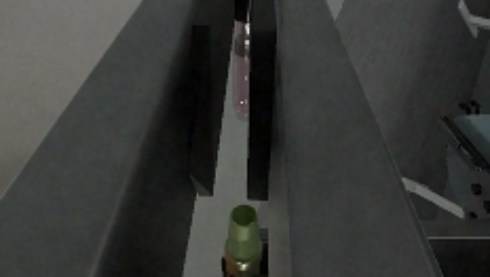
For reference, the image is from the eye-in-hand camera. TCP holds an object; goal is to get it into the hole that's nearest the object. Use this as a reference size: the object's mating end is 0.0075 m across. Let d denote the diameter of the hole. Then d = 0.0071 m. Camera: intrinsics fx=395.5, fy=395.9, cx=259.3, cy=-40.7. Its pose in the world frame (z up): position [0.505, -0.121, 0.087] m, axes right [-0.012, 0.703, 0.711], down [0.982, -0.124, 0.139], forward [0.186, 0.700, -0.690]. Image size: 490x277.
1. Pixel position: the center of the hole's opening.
[243, 215]
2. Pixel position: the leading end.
[245, 114]
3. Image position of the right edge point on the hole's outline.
[256, 214]
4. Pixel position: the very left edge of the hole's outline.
[231, 215]
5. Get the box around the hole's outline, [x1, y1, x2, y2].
[231, 205, 256, 225]
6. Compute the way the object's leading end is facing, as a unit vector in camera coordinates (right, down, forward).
[-0.03, 0.95, 0.31]
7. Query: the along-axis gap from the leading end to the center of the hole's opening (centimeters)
3.24 cm
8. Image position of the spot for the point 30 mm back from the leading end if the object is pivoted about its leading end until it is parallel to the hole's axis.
[246, 7]
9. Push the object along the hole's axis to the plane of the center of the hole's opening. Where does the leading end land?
[243, 219]
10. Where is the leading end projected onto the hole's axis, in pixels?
[244, 111]
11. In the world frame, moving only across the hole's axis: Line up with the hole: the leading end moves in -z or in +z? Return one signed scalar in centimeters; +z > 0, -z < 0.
-0.12
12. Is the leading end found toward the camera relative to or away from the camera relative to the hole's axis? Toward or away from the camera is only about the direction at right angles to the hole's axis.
Toward
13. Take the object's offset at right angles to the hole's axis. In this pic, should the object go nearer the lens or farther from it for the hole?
Farther
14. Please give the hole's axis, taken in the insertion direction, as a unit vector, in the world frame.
[1.00, -0.02, 0.01]
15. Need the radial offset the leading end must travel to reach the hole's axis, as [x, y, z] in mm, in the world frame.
[0.0, 1.0, -1.2]
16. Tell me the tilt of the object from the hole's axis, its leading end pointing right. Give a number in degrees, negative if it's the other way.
-1
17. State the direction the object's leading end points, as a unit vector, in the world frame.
[0.99, 0.08, -0.10]
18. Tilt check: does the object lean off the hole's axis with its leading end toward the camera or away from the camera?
Away
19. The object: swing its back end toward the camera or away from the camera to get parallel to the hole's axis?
Away
